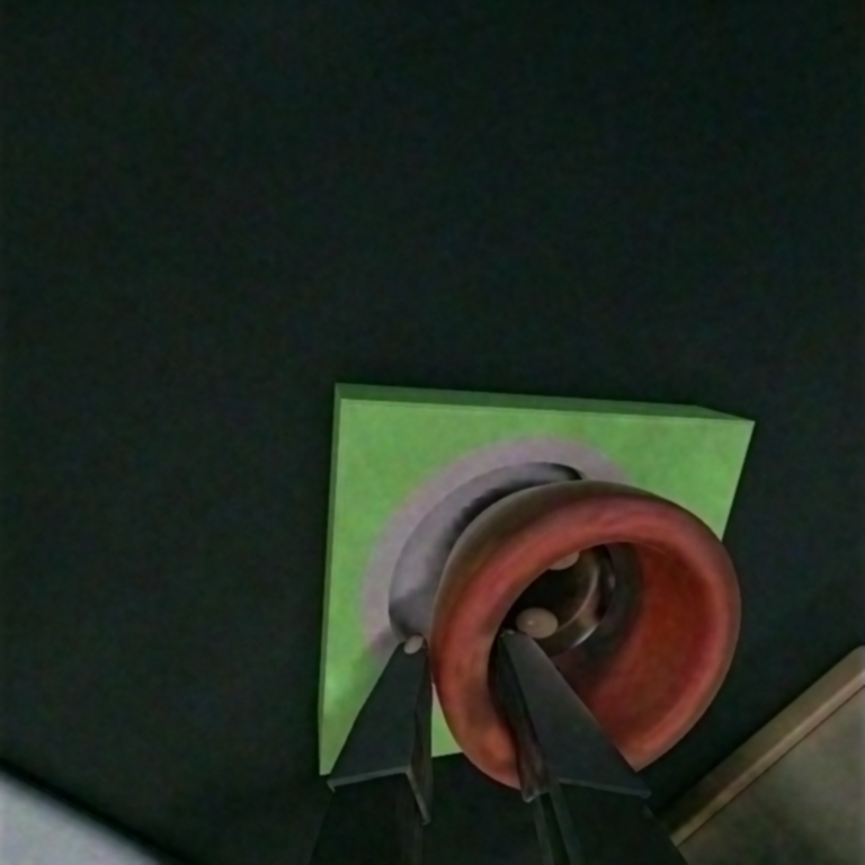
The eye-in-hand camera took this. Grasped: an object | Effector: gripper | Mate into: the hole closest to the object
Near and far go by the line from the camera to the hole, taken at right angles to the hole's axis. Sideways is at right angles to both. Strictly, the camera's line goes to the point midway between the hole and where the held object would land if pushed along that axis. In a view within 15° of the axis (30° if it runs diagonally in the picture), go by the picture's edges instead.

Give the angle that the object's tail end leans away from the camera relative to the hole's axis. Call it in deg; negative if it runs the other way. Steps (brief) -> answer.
If it were straight, the object would be seen about 42° from end-on
It's seen about 39° from end-on
Its tail end leans 42 - 39 = 3° nearer to the camera, so its leading end points further from the camera
Final answer: -3

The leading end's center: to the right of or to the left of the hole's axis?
right
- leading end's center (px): (535, 578)
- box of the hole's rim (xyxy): [388, 461, 632, 695]
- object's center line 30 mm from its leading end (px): (600, 652)
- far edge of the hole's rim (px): (577, 660)
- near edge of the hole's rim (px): (445, 495)
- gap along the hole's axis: 2.5 mm
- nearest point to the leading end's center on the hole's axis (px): (522, 591)
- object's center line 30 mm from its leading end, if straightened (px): (602, 658)
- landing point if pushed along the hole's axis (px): (531, 573)
